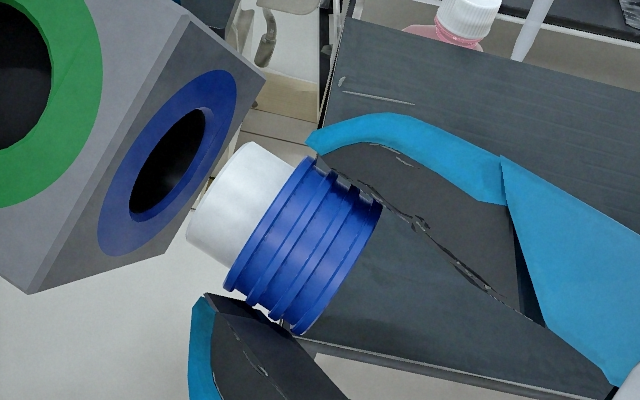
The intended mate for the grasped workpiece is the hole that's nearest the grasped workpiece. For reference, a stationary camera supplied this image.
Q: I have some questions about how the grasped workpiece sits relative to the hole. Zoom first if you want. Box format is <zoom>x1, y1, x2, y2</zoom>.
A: <zoom>110, 40, 410, 340</zoom>
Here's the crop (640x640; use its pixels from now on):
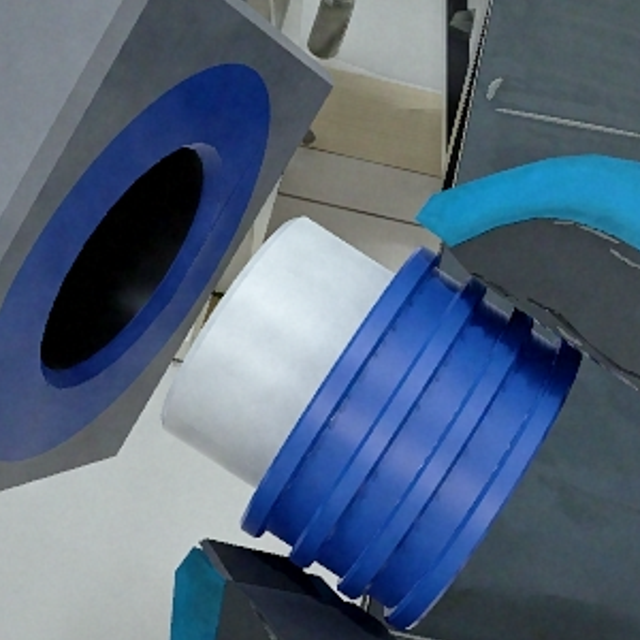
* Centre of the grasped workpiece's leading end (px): [231, 319]
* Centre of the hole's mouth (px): [136, 267]
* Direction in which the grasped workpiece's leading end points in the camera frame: [-0.84, -0.54, -0.02]
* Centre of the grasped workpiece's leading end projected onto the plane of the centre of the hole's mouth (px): [140, 262]
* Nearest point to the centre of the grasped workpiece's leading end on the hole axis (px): [227, 325]
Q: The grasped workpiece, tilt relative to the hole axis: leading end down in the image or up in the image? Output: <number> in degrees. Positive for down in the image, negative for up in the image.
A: -0.2
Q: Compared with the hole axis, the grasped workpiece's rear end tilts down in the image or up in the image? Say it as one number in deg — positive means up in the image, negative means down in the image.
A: -0.2
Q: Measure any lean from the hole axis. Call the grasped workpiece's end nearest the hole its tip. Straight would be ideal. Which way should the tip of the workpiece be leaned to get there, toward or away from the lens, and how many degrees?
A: Away from the lens, 6.5°
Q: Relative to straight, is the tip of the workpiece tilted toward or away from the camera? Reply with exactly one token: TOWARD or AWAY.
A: TOWARD
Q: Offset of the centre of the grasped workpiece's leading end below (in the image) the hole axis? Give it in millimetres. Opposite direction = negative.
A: -0.9
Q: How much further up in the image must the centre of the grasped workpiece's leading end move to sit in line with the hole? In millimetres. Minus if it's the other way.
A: -0.9
